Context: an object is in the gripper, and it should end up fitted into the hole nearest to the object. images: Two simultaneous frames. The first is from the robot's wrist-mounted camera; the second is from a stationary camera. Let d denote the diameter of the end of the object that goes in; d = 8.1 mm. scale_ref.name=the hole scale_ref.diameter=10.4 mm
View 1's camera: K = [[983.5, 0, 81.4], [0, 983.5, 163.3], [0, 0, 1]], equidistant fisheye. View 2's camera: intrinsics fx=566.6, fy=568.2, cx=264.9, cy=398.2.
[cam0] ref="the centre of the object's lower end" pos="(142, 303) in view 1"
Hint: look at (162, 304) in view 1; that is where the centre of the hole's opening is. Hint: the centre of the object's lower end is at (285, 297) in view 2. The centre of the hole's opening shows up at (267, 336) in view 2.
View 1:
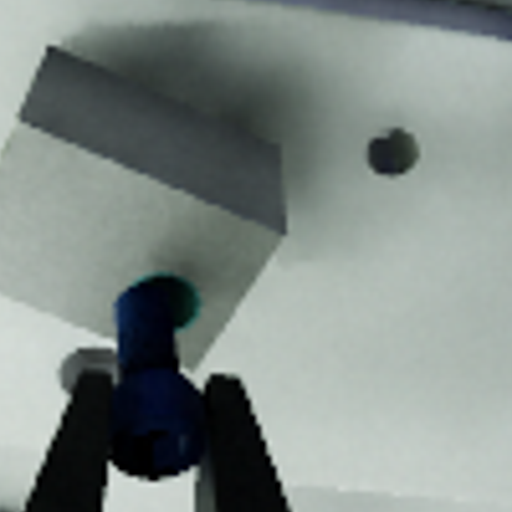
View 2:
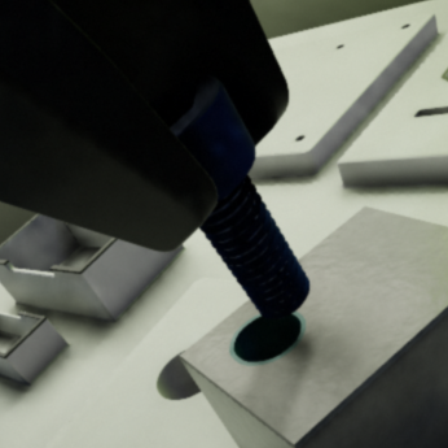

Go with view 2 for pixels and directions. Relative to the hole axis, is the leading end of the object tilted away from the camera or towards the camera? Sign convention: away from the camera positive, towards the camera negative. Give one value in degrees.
5
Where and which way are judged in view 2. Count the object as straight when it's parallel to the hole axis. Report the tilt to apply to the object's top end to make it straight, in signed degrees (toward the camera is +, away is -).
-5°
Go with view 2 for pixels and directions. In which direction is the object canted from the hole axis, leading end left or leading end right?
Right
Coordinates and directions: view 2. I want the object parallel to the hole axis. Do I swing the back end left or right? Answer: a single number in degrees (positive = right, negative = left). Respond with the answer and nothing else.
7
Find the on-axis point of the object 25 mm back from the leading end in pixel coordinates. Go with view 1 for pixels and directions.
(155, 429)
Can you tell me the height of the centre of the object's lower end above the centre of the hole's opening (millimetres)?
4.9 mm
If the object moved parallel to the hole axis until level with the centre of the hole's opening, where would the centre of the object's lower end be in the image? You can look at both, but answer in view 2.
(296, 324)
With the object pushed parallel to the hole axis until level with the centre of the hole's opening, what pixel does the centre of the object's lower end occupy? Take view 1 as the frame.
(144, 283)
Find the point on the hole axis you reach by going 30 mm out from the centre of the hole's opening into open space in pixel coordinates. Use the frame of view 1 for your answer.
(147, 447)
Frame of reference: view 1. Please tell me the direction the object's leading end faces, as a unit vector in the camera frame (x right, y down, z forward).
[-0.02, -0.52, 0.85]
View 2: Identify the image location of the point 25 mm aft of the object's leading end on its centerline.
(184, 142)
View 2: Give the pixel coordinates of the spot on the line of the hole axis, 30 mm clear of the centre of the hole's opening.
(168, 137)
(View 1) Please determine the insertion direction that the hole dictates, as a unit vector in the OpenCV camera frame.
[0.13, -0.49, 0.86]
